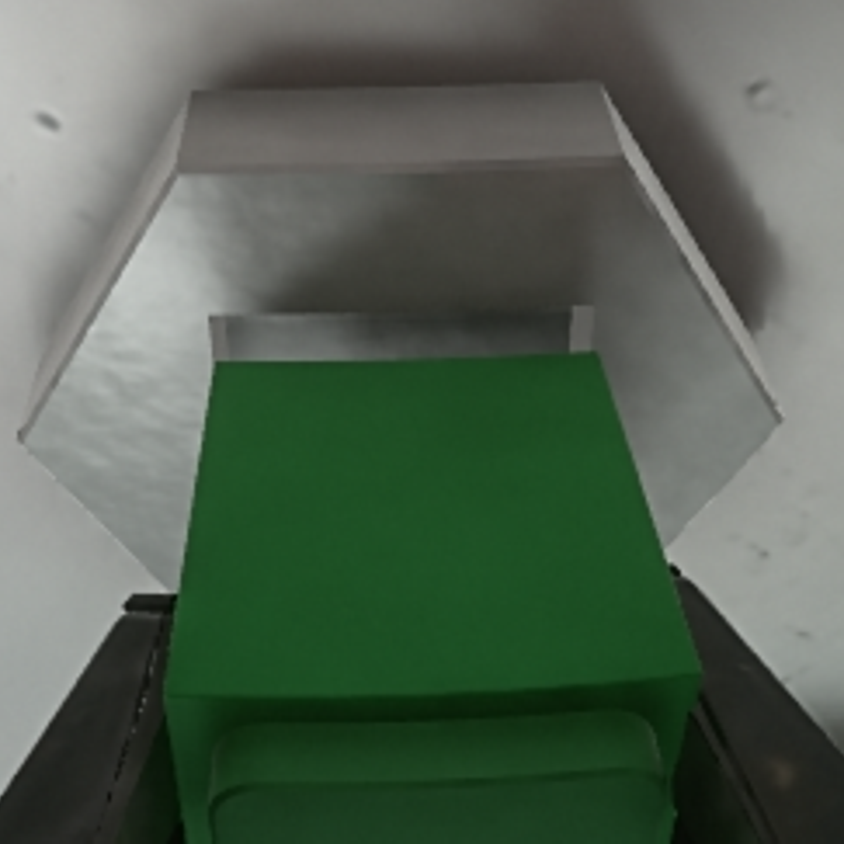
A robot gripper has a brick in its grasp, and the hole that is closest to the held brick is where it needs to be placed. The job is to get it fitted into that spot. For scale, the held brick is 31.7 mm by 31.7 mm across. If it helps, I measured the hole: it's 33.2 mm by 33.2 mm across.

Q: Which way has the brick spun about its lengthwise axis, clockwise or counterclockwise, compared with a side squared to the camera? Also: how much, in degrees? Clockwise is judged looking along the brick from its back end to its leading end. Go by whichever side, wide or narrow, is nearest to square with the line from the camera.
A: clockwise, 3°
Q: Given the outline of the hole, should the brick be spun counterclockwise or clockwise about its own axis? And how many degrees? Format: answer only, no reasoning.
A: 0°
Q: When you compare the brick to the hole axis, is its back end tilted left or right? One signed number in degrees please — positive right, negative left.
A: 1
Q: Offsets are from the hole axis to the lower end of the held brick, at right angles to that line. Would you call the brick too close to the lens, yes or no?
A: Yes
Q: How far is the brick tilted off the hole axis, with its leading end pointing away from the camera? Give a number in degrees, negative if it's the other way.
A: 7
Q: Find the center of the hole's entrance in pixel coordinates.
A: [402, 450]
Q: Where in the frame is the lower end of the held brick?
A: [407, 506]
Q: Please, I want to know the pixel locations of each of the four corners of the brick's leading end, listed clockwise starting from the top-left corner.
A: [213, 359], [599, 349], [576, 623], [236, 633]
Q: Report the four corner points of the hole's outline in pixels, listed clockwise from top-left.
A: [207, 314], [594, 304], [569, 557], [236, 566]
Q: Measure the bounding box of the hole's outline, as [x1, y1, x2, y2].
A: [207, 304, 594, 566]
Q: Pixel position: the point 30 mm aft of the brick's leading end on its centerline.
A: [426, 760]
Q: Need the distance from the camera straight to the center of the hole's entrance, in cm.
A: 12.8 cm
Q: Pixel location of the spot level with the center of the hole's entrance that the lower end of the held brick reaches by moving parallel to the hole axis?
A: [404, 444]
